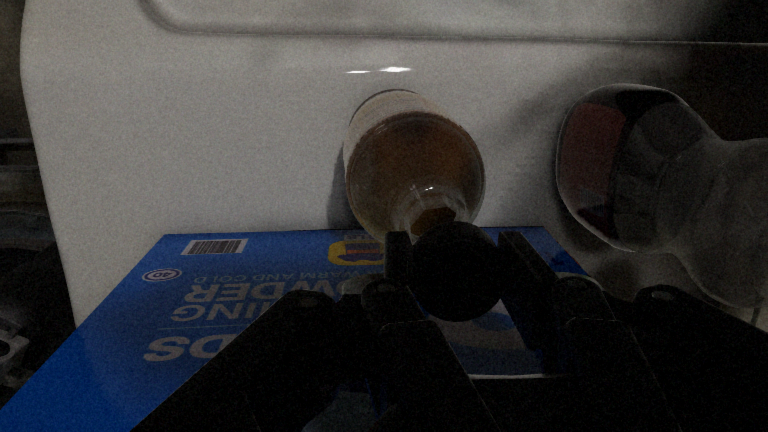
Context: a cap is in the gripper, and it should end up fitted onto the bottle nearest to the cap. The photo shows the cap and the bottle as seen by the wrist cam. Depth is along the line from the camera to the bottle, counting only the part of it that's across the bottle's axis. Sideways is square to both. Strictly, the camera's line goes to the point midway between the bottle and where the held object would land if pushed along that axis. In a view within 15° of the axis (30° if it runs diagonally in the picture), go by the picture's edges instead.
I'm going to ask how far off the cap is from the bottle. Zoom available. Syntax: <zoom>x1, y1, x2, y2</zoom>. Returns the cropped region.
<zoom>370, 170, 540, 340</zoom>
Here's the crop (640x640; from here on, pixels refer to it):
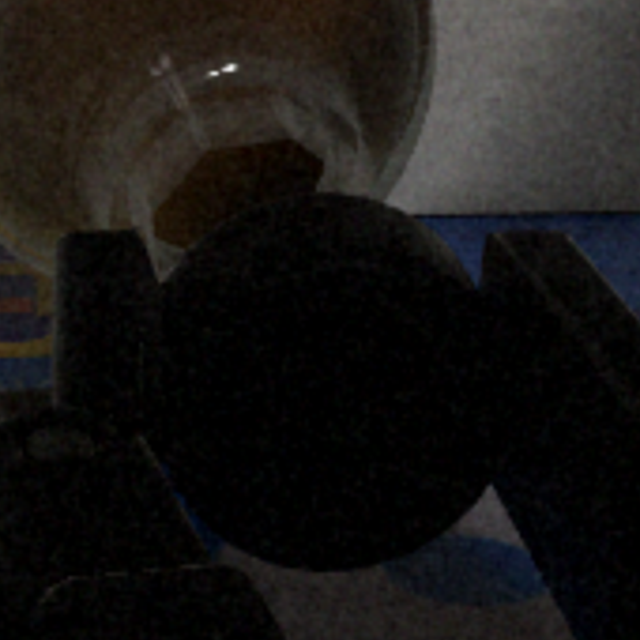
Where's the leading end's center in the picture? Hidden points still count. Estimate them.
(312, 353)
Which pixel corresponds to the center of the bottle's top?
(260, 242)
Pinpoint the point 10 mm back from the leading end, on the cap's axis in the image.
(334, 403)
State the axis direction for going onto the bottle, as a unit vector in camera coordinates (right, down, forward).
[-0.06, -0.34, 0.94]
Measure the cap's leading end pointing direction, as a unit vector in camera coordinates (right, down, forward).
[-0.05, -0.32, 0.95]
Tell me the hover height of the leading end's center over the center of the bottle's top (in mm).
21 mm
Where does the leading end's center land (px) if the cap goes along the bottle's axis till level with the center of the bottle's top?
(270, 260)
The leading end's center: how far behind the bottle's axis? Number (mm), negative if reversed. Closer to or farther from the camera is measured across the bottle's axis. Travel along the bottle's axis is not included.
2
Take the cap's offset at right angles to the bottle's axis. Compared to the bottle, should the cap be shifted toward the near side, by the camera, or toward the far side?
Toward the near side, 2 mm.
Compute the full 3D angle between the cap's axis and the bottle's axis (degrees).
2 deg
